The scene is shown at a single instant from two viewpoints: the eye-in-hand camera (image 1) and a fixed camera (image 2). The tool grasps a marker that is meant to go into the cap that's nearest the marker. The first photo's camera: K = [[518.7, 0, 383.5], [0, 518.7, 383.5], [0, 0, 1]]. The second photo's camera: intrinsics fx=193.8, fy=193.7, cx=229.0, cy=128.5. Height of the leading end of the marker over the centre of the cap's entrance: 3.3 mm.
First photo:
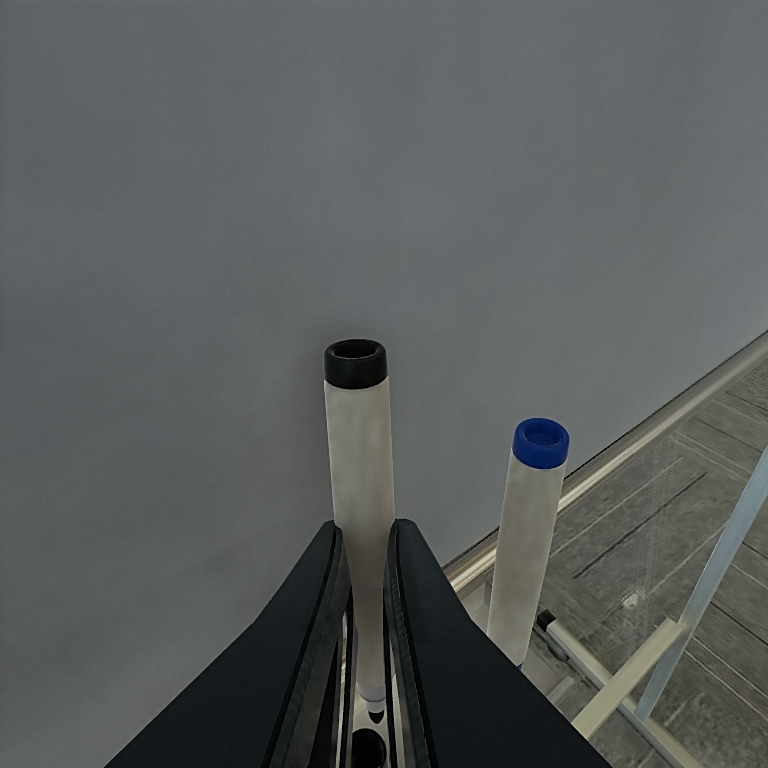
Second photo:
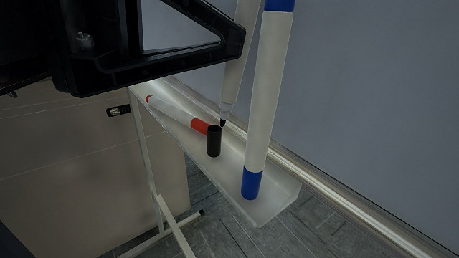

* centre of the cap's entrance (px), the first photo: (364, 752)
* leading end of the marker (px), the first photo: (376, 721)
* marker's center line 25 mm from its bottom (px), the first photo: (372, 650)
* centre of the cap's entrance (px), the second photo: (214, 128)
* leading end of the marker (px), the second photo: (221, 126)
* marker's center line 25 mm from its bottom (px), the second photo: (229, 92)
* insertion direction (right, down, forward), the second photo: [-0.04, 0.85, 0.52]
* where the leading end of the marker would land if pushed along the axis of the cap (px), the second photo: (221, 131)
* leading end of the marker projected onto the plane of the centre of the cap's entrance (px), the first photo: (377, 727)
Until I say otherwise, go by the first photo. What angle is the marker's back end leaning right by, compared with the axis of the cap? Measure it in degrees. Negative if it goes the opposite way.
1.1
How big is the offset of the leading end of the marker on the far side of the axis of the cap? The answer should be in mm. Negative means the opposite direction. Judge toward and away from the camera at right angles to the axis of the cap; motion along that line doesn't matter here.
5
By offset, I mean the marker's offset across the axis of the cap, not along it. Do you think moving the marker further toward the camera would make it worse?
No
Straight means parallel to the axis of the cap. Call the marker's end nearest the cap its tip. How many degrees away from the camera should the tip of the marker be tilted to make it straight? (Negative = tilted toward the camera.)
9.6°
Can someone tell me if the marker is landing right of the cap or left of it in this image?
It's landing right of it.
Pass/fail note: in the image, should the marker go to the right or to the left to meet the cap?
To the left
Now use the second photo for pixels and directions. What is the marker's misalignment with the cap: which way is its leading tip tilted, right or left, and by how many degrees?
Left, 9.7 degrees
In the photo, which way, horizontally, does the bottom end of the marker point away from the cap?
Left
